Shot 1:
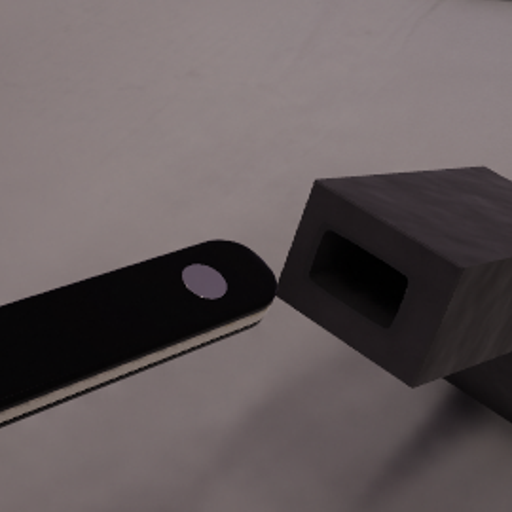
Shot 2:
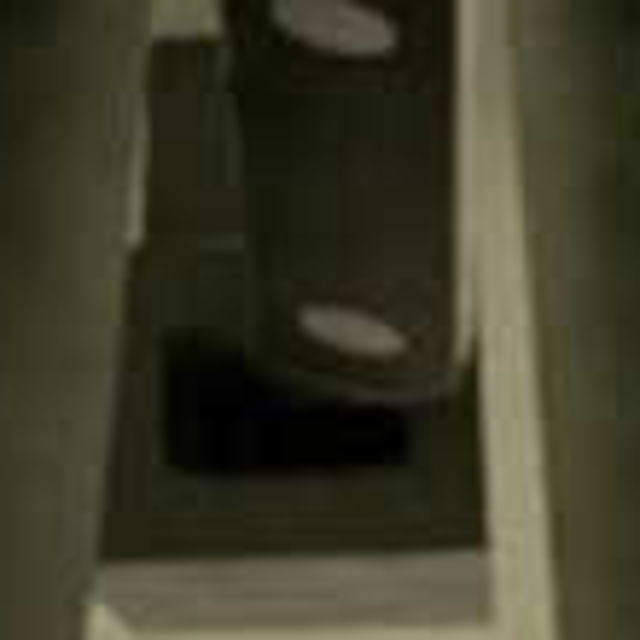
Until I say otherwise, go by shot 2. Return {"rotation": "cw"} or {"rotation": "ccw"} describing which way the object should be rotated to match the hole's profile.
{"rotation": "ccw"}

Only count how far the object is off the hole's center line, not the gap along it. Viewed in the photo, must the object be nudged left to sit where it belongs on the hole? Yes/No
Yes

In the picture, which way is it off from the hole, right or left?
right

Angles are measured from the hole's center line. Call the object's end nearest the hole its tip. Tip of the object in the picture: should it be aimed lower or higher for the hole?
higher

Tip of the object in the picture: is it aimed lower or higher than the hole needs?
lower

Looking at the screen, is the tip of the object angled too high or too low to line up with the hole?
Too low
